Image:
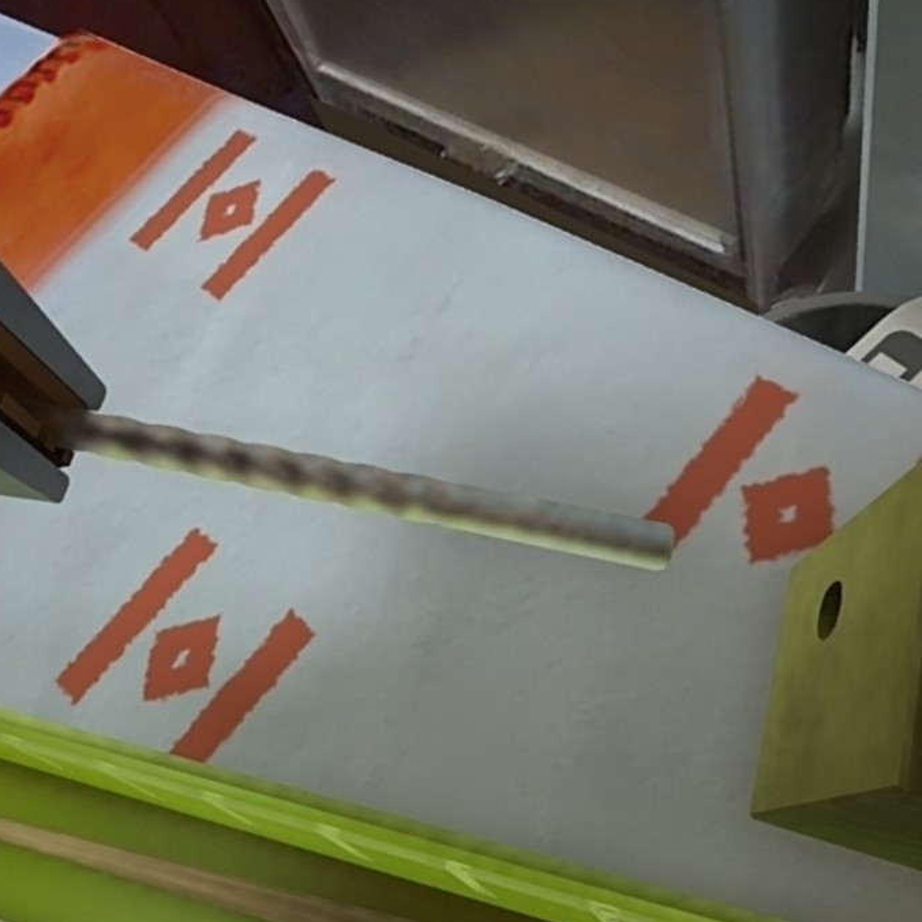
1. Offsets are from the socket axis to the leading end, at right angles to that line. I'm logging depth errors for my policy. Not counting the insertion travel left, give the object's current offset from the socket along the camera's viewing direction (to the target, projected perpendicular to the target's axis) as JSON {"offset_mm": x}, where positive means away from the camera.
{"offset_mm": -1.5}
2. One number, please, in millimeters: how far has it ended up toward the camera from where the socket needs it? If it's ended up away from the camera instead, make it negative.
+1.5 mm
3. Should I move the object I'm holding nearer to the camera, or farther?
I should move it farther.
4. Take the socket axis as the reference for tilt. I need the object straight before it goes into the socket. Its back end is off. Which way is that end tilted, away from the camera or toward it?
Away from the camera.
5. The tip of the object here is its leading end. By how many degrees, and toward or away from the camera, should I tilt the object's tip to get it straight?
2 degrees, away from the camera.
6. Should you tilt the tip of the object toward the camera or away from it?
away
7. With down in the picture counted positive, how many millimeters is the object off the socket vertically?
-1.8 mm
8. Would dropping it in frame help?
Yes
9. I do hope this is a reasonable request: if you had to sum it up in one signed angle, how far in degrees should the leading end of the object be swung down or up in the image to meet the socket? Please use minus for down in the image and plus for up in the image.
-5°
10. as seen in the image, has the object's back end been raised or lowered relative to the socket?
it's been lowered.
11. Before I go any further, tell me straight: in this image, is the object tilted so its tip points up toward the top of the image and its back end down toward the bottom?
Yes
